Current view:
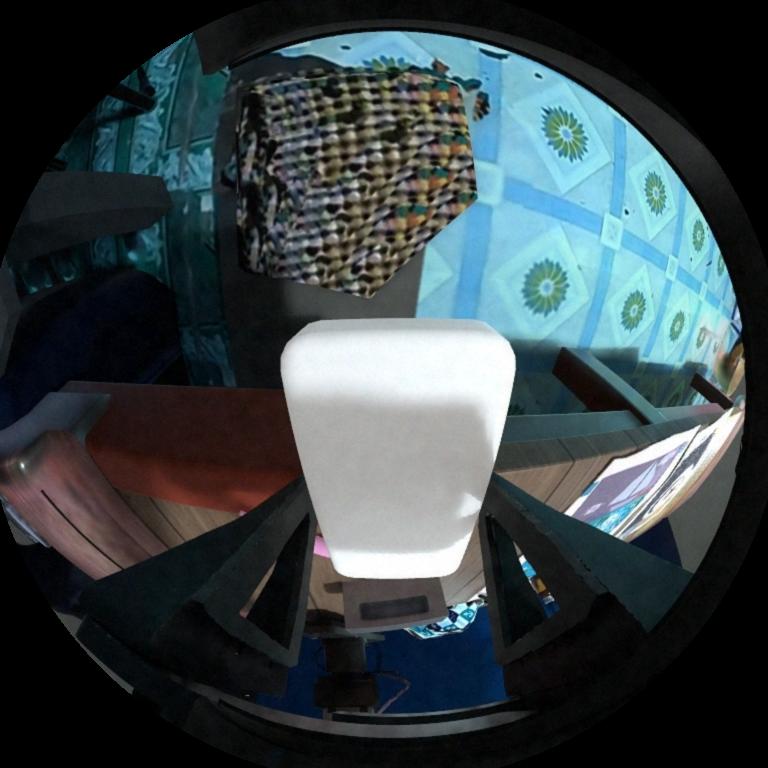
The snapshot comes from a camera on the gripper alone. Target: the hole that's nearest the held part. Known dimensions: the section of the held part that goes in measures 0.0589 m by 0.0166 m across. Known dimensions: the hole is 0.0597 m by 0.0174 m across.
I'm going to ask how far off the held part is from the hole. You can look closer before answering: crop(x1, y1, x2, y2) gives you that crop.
crop(220, 320, 620, 720)
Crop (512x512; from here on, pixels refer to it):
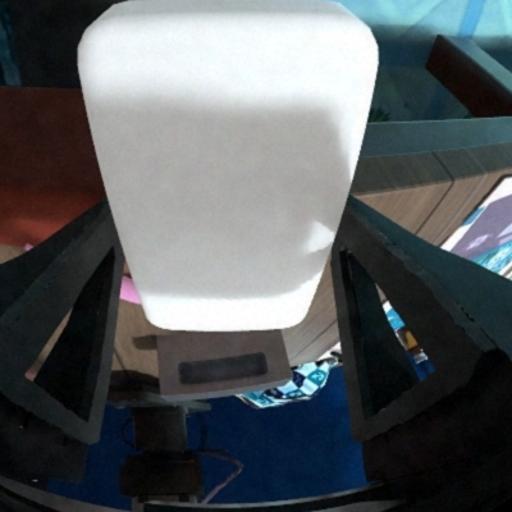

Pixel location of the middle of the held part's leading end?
(226, 315)

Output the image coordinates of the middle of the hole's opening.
(222, 369)

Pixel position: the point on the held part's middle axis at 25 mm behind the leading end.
(227, 285)

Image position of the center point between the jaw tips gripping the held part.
(227, 217)

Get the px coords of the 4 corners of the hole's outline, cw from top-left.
(177, 362), (264, 351), (269, 373), (179, 385)

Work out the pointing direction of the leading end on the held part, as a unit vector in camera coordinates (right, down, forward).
[0.02, 0.89, 0.45]

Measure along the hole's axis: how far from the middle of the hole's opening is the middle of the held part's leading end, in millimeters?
Can't tell exactly from nearly end-on: roughly 107 to 134 mm. A side view would help.

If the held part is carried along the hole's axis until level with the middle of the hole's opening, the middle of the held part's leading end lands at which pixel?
(223, 370)

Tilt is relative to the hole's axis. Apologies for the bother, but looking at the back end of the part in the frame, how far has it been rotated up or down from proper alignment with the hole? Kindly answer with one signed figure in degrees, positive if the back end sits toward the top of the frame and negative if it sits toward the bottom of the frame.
+6°

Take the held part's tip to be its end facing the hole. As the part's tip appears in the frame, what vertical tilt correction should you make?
Tip tilted up

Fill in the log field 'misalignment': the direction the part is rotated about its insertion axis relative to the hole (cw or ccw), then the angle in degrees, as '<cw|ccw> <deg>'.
cw 8

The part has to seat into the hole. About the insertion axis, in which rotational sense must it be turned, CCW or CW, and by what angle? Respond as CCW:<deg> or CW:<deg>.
CCW:8

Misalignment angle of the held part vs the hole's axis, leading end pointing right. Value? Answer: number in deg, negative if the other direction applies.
0

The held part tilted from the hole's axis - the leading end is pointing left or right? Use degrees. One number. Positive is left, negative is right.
0

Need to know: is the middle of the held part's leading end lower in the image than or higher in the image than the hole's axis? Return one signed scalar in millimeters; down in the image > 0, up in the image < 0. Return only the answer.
0.6
